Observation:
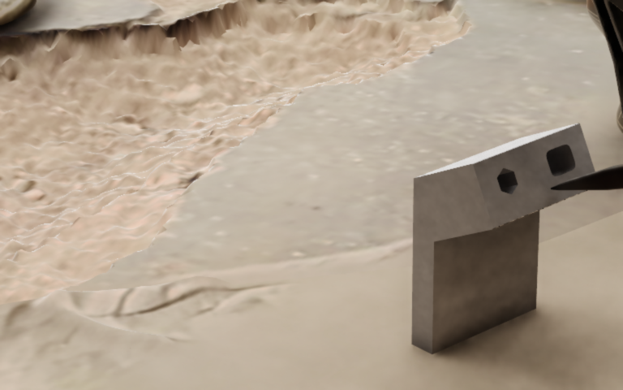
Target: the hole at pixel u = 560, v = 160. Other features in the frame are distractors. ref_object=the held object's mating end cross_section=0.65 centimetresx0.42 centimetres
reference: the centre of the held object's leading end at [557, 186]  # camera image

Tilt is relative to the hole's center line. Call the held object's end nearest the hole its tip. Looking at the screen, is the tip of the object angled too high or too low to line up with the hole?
Too high
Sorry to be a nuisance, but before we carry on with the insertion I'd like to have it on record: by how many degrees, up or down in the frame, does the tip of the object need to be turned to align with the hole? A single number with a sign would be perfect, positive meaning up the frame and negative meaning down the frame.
-3°
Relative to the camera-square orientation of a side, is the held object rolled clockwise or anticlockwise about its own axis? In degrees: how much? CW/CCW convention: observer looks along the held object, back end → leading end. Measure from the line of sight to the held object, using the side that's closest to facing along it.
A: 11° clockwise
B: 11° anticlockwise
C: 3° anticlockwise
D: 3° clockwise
B
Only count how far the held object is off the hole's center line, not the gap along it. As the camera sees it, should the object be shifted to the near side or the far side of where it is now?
the far side
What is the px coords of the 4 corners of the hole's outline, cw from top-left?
[544, 152], [568, 142], [577, 168], [552, 178]
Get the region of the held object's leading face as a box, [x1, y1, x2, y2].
[549, 181, 564, 191]
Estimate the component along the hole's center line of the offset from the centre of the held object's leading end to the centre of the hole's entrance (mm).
1.6 mm
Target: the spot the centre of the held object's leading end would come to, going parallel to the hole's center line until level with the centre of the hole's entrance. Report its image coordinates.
[553, 187]
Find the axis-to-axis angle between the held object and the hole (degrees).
3°
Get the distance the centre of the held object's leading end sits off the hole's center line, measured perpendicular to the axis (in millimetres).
8.7 mm
